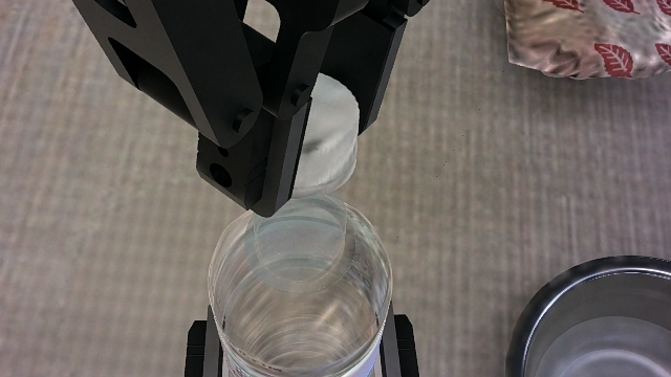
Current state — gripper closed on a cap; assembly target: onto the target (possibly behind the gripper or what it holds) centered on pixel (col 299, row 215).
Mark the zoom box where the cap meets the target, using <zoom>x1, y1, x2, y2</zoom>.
<zoom>120, 20, 400, 300</zoom>
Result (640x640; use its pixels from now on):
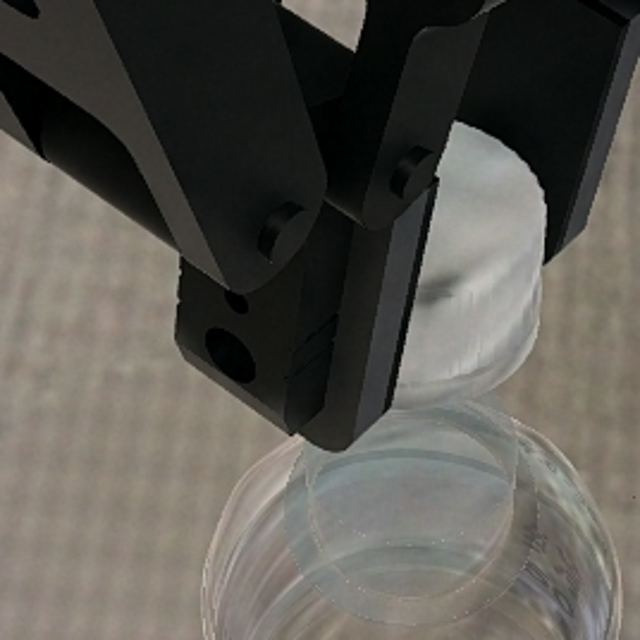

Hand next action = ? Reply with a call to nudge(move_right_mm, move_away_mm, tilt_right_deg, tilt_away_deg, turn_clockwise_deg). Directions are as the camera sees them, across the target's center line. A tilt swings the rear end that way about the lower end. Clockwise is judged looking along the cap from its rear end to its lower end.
nudge(1.1, -8.4, -1, -15, 0)

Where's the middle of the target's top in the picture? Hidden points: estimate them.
(410, 448)

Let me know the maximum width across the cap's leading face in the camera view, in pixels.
277 px

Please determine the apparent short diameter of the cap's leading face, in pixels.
191 px

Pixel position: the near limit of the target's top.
(411, 547)

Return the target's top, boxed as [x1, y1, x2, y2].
[302, 353, 518, 547]

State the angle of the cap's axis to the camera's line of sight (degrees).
46.1°

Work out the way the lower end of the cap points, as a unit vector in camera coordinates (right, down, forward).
[-0.05, 0.69, 0.72]

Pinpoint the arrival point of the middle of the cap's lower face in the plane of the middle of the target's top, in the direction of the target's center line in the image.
(401, 384)

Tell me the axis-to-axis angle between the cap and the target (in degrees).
15.3°
